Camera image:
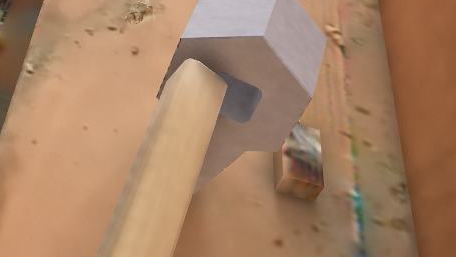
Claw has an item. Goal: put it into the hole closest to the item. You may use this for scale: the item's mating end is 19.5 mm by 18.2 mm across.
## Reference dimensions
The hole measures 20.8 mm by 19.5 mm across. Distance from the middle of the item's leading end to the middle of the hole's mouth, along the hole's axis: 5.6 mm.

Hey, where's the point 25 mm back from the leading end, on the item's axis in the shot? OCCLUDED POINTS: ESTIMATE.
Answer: (184, 119)
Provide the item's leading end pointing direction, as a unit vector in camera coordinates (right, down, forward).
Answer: [0.24, -0.64, 0.73]
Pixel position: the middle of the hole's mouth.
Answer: (231, 98)
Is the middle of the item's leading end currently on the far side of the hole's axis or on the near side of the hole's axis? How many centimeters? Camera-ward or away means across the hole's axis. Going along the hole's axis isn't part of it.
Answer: 0.59 cm to the near side
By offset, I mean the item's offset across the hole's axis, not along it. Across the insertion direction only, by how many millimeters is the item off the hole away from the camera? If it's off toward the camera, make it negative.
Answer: -5.9 mm
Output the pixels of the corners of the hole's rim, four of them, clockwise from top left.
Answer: (215, 68), (265, 91), (246, 125), (198, 104)
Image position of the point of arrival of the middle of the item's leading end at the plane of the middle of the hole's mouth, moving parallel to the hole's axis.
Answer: (201, 73)
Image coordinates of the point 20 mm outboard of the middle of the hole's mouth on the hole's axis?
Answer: (219, 129)
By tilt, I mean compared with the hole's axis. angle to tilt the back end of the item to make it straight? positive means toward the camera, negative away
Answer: -4.4°
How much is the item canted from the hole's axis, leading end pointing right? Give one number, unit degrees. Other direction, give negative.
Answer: -2.0
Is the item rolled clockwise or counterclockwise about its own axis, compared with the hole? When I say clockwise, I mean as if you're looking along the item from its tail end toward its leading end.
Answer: clockwise
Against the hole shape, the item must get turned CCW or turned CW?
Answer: CCW
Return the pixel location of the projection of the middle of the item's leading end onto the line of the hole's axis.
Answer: (228, 106)
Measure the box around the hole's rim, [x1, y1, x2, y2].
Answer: [198, 68, 265, 125]
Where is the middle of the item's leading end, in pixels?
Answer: (197, 81)
